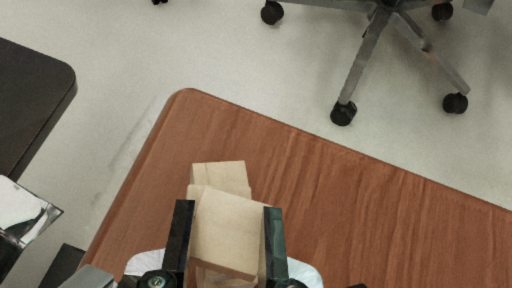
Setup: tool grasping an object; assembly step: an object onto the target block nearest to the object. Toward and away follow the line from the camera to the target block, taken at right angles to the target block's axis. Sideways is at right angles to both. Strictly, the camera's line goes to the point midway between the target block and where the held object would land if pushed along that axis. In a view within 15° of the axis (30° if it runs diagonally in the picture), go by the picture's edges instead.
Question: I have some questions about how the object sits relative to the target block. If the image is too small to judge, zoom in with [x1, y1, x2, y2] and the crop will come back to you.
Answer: [160, 118, 330, 288]
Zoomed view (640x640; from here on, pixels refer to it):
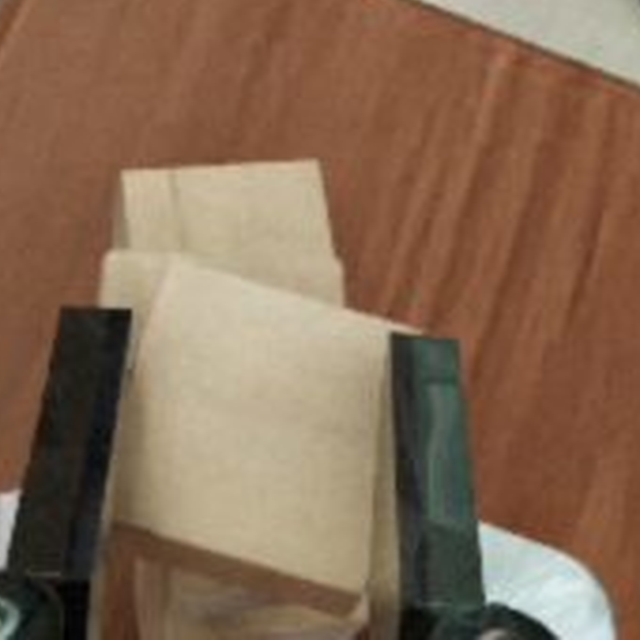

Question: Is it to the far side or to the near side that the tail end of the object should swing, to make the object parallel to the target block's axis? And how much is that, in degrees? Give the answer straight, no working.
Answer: Far side, 3 degrees

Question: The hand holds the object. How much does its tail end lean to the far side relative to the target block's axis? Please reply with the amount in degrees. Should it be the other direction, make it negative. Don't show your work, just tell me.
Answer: -3

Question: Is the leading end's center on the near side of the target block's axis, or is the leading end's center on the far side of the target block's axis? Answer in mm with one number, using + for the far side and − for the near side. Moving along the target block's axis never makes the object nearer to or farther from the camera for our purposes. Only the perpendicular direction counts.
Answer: -9.4

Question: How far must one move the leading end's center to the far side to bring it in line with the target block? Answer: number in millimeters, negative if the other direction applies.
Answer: +9.4

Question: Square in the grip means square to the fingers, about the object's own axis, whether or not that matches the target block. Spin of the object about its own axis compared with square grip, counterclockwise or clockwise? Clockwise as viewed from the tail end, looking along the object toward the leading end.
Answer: Clockwise

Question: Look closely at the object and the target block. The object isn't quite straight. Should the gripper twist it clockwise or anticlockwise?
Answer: anticlockwise

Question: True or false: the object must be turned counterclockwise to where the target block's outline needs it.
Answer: True

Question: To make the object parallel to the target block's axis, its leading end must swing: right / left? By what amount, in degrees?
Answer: Left, 4 degrees

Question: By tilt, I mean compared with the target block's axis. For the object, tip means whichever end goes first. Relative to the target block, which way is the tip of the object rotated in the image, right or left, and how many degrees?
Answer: Right, 4 degrees

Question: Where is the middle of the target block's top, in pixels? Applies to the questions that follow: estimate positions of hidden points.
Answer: (227, 370)

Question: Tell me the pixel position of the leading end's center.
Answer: (254, 454)

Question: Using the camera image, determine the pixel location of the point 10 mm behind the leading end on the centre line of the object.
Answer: (260, 429)

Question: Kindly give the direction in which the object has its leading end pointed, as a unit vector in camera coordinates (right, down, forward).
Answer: [-0.11, 0.46, 0.88]

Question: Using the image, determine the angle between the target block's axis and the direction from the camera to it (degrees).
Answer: 21 degrees

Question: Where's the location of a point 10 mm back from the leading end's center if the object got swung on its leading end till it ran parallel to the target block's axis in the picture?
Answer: (268, 427)

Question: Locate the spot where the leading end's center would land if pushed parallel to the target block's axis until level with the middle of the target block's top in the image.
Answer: (248, 466)

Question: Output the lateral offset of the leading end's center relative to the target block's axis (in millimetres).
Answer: 11.6 mm
